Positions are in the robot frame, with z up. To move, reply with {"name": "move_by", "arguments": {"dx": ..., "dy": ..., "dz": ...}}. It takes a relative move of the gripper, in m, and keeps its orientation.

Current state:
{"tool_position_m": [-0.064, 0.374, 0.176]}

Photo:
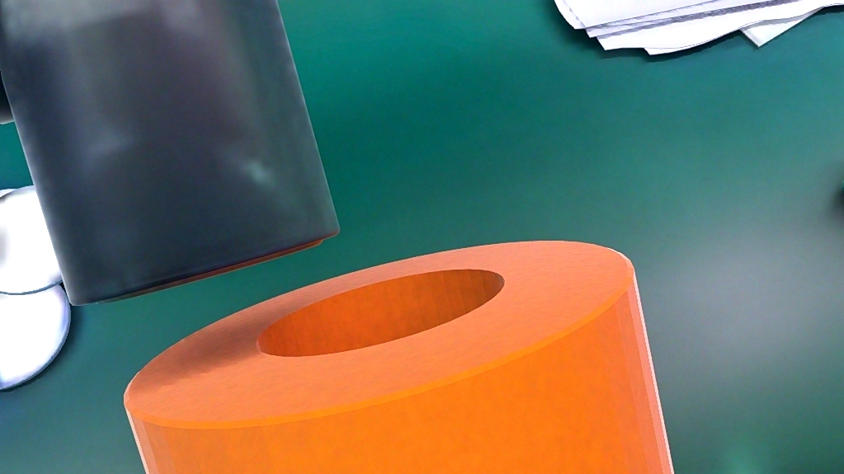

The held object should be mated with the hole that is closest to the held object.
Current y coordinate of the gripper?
0.374 m
